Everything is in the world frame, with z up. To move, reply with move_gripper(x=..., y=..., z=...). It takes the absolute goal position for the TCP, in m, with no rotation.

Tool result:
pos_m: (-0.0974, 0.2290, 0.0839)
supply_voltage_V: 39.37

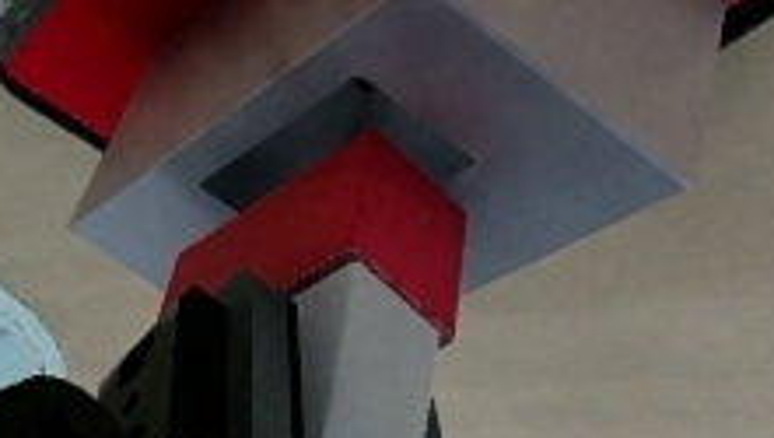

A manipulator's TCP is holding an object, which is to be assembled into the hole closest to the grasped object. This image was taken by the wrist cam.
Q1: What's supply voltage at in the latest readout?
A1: 39.37 V
